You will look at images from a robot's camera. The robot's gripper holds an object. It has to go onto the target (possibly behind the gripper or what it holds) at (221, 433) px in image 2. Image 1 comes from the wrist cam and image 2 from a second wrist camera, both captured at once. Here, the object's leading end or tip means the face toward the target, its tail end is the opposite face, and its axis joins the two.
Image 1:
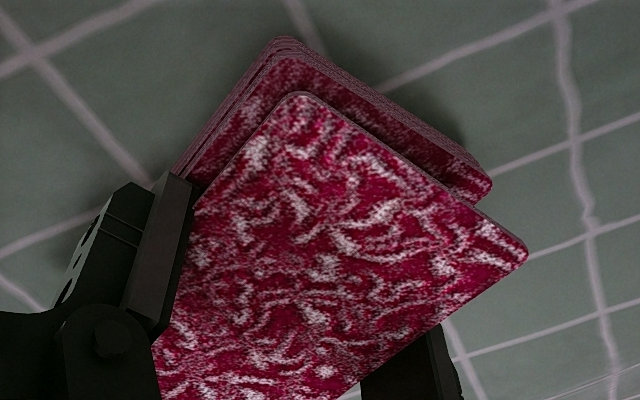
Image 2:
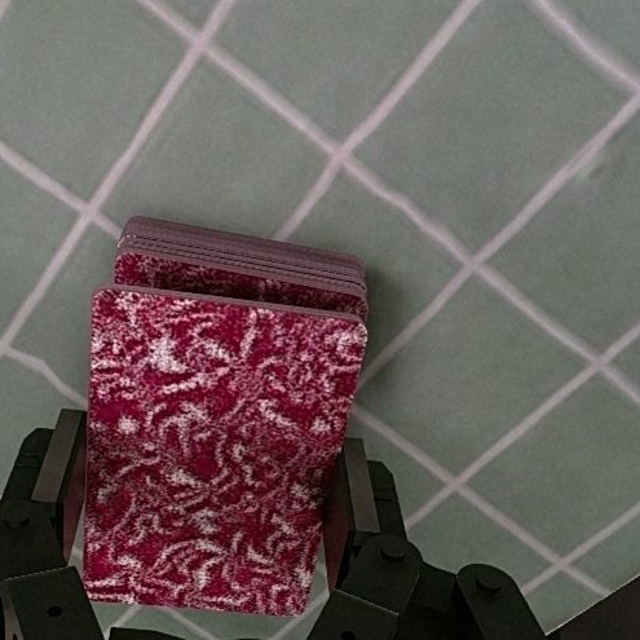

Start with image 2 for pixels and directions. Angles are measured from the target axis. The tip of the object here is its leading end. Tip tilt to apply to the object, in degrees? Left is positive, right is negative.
-8°
